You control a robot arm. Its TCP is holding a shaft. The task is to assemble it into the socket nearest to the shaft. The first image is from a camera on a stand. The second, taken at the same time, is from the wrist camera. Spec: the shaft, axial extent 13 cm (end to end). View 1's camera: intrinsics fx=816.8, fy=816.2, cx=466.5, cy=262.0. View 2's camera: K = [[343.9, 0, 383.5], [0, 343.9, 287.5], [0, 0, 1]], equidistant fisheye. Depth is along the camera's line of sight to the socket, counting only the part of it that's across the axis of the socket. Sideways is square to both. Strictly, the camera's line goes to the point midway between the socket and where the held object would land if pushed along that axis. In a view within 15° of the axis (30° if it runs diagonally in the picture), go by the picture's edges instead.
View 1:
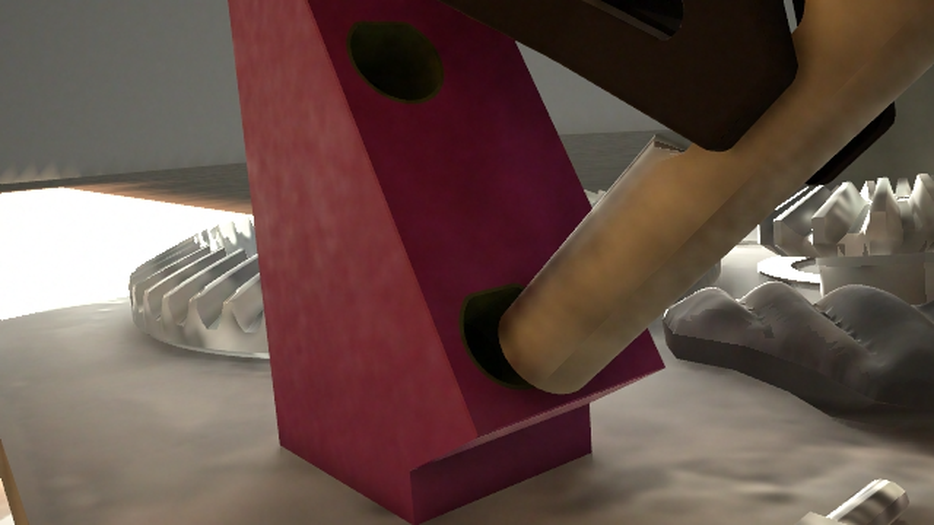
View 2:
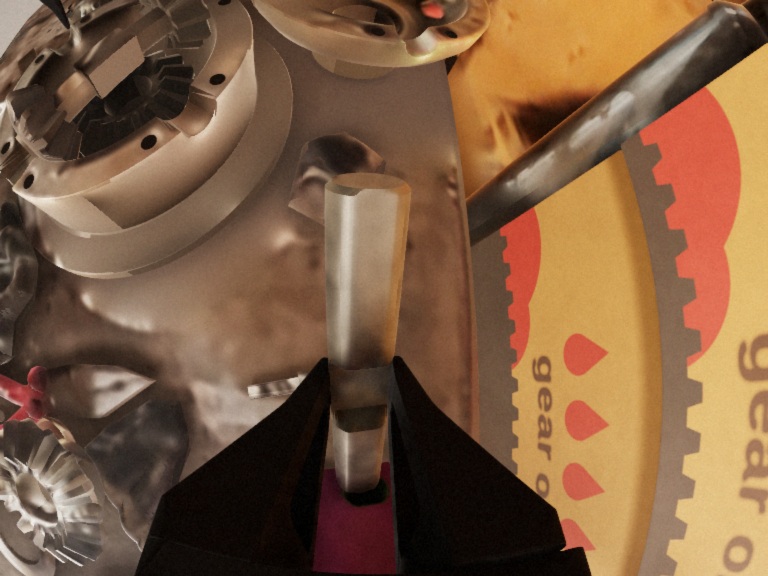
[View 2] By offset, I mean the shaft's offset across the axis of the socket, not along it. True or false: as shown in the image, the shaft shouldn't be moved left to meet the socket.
True
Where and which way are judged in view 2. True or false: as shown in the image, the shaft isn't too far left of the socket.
False
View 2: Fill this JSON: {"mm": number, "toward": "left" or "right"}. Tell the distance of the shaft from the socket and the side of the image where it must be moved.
{"mm": 3.7, "toward": "right"}
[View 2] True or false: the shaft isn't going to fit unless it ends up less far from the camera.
True
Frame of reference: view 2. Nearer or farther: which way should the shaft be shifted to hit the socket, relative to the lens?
Nearer
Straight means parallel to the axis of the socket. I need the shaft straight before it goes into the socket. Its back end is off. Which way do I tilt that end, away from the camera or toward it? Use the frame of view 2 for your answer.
Away from the camera.
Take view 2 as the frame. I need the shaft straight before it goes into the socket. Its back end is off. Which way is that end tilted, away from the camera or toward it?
Toward the camera.
